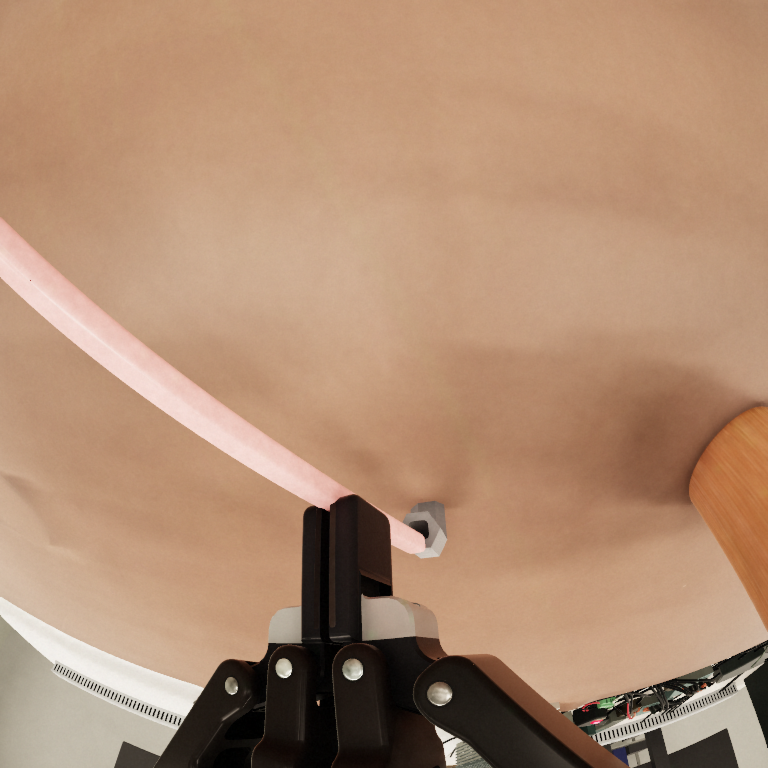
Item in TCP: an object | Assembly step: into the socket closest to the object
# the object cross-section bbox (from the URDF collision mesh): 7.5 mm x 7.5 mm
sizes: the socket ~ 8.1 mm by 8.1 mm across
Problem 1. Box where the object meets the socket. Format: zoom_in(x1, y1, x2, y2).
zoom_in(360, 490, 460, 590)
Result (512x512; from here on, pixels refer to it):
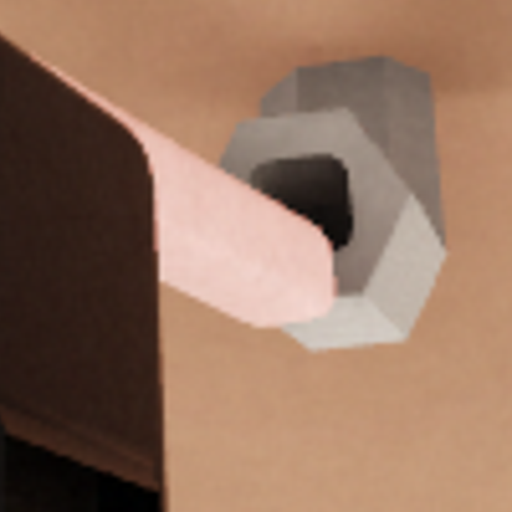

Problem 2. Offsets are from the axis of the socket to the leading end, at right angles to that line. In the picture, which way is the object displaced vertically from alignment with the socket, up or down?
Down

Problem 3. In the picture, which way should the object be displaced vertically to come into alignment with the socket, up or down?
Up

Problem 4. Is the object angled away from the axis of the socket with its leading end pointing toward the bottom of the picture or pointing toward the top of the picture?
down
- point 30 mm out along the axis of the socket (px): (231, 128)
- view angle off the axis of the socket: 13°
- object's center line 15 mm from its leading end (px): (217, 240)
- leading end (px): (297, 282)
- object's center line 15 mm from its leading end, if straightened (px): (266, 254)

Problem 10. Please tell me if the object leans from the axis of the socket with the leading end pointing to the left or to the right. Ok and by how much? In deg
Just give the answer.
right, 13°

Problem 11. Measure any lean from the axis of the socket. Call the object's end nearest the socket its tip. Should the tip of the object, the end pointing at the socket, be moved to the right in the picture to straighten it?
No
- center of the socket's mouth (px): (299, 206)
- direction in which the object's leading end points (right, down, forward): [0.45, 0.54, 0.71]
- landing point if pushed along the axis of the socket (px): (300, 285)
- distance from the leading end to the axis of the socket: 6.3 mm
